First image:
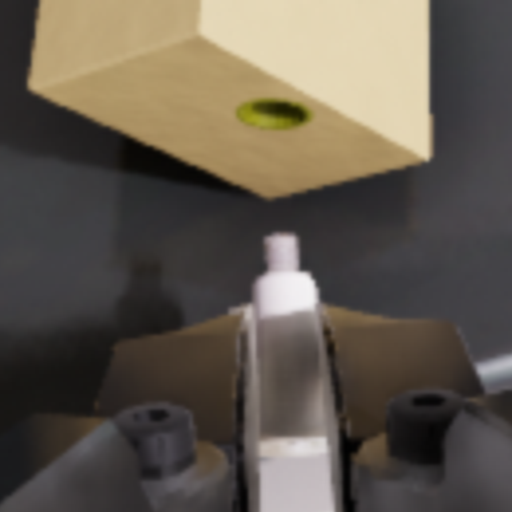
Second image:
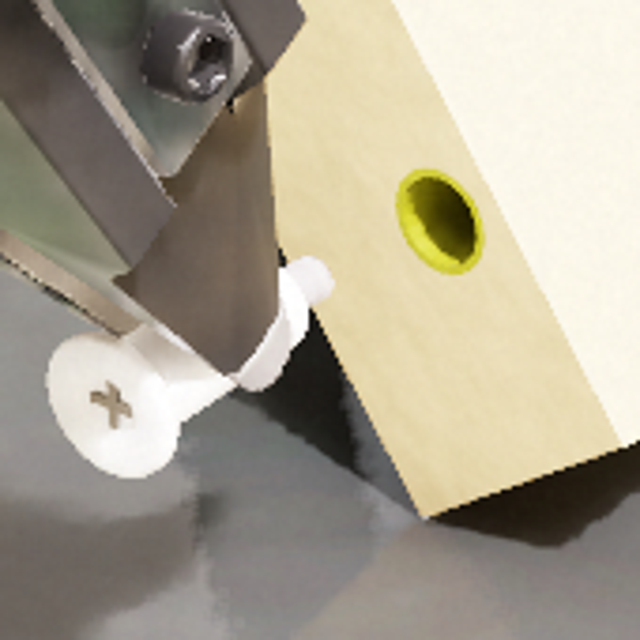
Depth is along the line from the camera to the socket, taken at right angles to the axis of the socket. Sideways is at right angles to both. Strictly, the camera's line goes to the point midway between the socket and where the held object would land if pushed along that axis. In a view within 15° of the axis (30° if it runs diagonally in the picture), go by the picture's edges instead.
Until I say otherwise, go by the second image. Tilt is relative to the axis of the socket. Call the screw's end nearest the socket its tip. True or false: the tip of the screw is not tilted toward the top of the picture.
False
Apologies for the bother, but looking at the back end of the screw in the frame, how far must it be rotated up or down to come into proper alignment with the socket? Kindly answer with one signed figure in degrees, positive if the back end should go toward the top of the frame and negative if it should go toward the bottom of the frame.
+3.3°
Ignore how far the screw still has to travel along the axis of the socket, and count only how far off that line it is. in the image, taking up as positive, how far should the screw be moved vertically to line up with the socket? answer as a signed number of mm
-1 mm
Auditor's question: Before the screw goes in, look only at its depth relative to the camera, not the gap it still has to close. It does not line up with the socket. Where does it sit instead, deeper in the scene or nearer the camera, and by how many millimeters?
Nearer the camera, 3 mm
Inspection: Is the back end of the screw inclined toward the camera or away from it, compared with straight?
The back end is inclined 4.2° toward the camera.
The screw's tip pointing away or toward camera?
away
